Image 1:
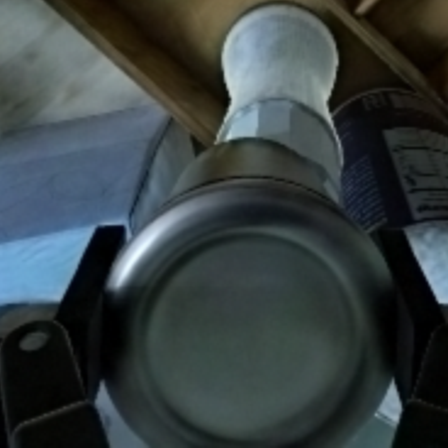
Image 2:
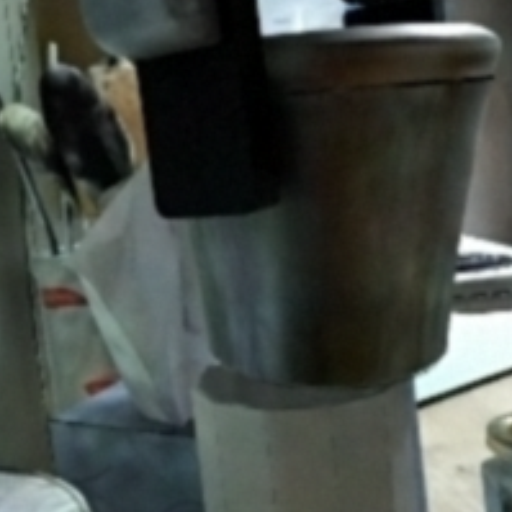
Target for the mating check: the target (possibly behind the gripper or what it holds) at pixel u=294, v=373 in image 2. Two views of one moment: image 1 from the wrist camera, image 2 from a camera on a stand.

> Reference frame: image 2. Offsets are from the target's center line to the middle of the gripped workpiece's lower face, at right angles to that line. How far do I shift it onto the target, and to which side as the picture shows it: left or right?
6 mm to the left

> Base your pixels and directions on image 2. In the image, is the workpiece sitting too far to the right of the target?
Yes

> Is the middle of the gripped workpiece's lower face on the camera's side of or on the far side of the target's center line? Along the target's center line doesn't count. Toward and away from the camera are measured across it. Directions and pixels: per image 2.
Far side

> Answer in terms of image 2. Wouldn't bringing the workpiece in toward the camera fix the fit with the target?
Yes

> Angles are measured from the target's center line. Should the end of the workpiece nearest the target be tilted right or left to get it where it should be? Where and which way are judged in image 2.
right

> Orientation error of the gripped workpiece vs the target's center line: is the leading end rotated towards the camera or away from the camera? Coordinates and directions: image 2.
Away

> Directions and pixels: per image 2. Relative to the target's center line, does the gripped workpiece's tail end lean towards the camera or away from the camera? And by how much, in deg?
6° towards

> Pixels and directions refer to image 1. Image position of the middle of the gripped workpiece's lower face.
(249, 215)

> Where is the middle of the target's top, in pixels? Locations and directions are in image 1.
(276, 214)

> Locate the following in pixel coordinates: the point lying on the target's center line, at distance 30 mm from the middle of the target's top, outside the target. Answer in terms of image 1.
(275, 275)

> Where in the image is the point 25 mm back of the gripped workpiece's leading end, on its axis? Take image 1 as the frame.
(249, 256)

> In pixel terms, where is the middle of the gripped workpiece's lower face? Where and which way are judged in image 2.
(322, 341)

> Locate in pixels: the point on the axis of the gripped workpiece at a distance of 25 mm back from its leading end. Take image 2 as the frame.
(319, 225)

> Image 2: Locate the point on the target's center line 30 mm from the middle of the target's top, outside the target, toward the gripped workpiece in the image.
(279, 227)

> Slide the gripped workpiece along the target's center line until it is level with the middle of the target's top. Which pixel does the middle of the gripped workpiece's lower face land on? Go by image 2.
(324, 363)

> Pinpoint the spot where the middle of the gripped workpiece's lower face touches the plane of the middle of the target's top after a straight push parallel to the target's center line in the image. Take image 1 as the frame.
(250, 207)
